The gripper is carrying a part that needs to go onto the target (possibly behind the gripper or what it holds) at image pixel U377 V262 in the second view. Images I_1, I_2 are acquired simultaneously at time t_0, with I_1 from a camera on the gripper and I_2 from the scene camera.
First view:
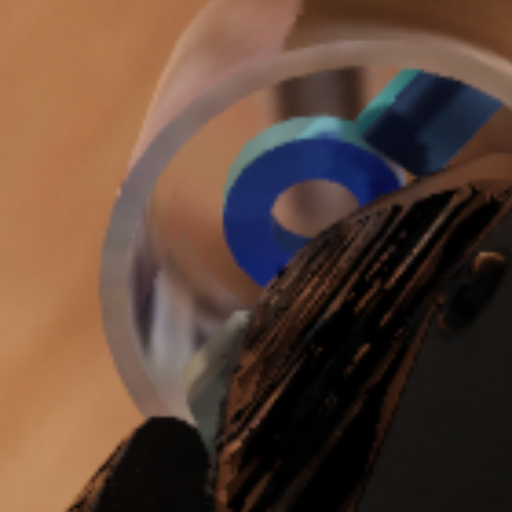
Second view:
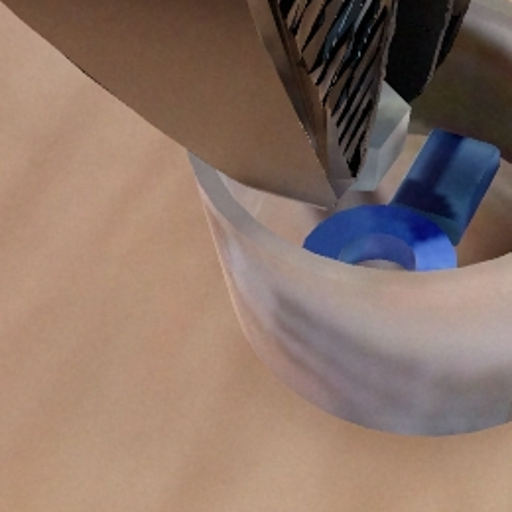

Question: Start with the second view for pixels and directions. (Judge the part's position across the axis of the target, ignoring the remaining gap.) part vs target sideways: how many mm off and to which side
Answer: 4.1 mm, left
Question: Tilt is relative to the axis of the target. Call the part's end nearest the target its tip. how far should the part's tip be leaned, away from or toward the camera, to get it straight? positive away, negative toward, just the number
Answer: +2°
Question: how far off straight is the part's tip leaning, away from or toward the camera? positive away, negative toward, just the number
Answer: -2°
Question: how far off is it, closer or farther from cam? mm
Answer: closer, 3.7 mm
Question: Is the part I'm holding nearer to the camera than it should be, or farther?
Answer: It's nearer than it should be.
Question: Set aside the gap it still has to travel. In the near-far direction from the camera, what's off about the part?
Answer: It's too near the camera.
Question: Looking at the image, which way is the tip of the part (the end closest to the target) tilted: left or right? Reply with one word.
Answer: left
